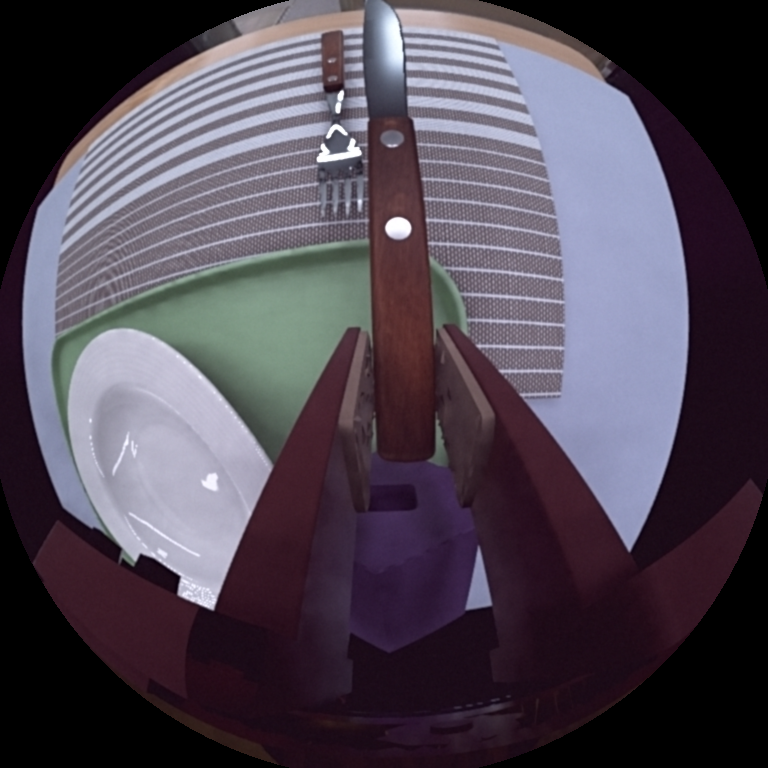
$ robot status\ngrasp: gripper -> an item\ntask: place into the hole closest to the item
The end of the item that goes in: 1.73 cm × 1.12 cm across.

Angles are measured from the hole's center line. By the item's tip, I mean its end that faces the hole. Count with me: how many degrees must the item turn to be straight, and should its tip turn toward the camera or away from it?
5 degrees, toward the camera.
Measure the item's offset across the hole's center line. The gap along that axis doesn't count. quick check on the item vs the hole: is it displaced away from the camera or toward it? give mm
toward the camera, 7.2 mm
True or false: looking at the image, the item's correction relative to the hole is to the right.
False
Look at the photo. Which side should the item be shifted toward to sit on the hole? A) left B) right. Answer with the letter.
A
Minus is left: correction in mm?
-7.7 mm
